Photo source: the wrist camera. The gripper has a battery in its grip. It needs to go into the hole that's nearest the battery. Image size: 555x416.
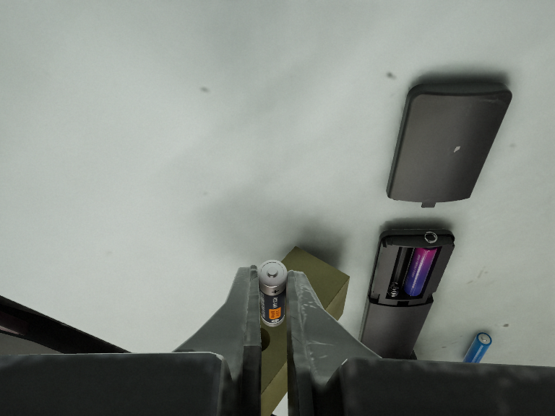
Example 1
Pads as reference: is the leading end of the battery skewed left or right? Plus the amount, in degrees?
0°

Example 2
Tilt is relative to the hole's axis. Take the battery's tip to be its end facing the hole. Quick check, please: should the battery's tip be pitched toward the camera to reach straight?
Yes

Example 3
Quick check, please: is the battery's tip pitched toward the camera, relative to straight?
No

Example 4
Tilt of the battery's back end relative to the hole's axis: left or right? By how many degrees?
0°

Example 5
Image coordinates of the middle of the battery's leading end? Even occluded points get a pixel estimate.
(272, 315)

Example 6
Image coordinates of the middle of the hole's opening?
(256, 339)

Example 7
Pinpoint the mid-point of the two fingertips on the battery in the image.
(272, 267)

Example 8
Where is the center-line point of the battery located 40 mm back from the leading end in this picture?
(272, 275)

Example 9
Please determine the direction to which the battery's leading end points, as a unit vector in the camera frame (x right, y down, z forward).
[-0.01, 0.56, 0.83]

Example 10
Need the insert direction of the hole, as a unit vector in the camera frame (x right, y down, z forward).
[0.01, 0.70, 0.71]

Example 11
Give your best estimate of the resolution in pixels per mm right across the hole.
2.2

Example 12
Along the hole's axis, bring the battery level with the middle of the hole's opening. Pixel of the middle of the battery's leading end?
(273, 338)

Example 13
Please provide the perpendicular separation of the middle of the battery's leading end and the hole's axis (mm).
7.9 mm
